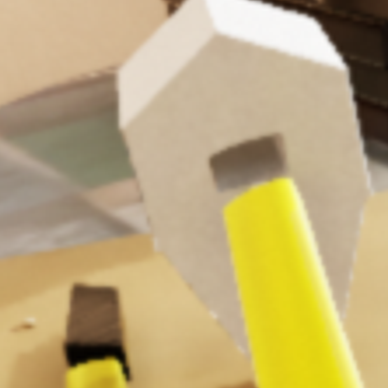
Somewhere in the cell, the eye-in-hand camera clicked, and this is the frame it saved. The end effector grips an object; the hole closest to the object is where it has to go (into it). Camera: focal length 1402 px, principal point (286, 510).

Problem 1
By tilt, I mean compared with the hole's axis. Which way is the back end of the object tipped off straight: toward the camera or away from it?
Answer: The back end is tipped away from the camera.
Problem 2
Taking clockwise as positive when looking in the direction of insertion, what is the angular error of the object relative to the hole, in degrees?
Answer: -12.8°
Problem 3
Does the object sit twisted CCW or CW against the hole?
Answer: It sits twisted 12.8° CCW.
